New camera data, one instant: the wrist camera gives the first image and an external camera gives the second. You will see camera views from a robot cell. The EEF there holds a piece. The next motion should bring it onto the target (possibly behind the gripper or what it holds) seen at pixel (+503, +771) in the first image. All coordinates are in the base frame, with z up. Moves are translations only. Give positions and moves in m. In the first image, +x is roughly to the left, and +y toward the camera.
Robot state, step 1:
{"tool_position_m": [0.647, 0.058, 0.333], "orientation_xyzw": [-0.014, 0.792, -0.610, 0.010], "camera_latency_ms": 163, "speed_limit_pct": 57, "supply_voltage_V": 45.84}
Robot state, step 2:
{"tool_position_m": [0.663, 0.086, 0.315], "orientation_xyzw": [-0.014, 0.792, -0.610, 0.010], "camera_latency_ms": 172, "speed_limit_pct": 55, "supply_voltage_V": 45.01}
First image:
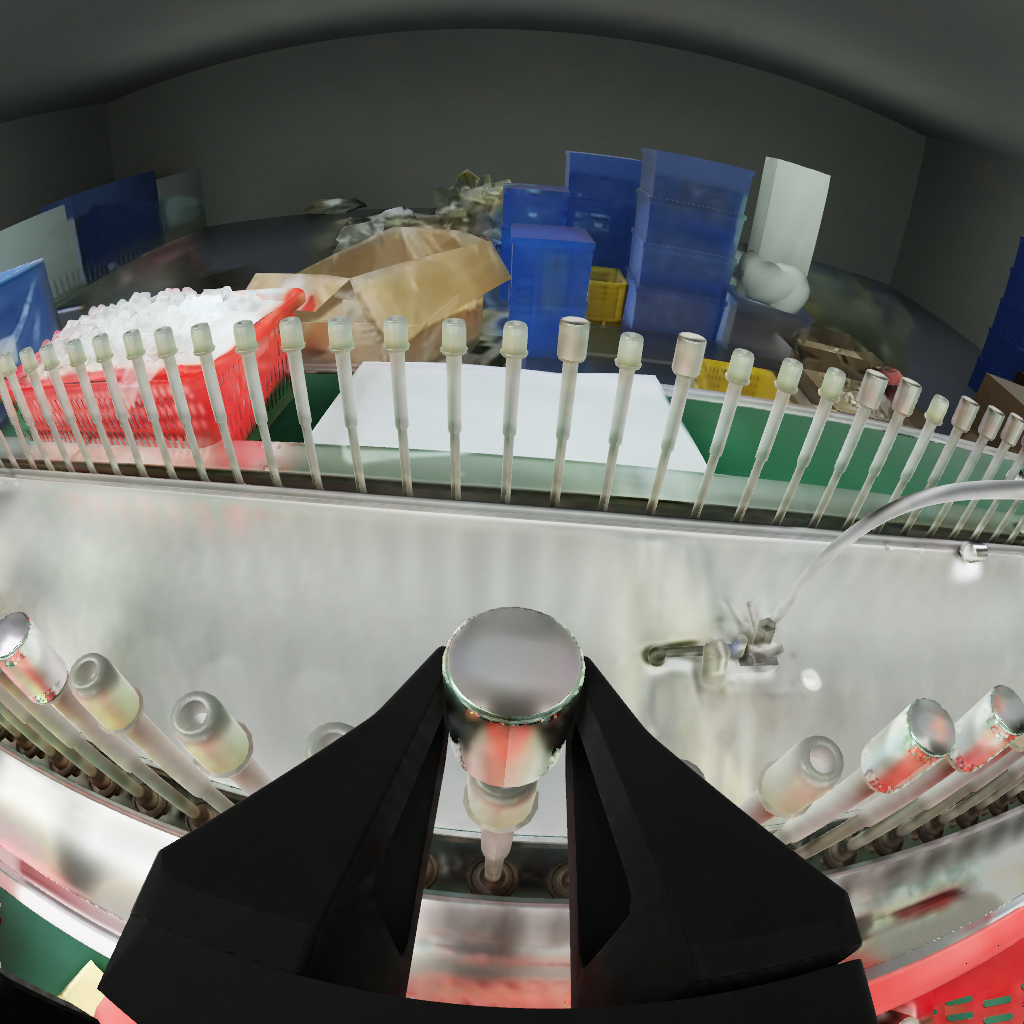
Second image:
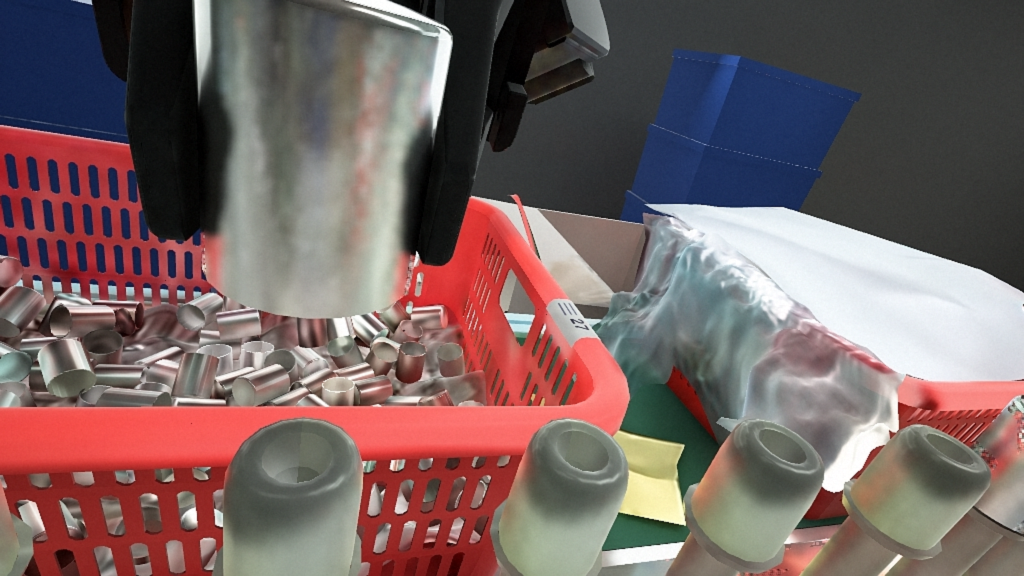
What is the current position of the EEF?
[0.663, 0.086, 0.315]
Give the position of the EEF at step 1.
[0.647, 0.058, 0.333]
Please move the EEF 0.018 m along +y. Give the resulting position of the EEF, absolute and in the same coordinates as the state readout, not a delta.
[0.663, 0.104, 0.315]
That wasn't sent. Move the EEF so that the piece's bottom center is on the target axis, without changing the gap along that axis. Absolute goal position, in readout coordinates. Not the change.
[0.663, 0.084, 0.315]
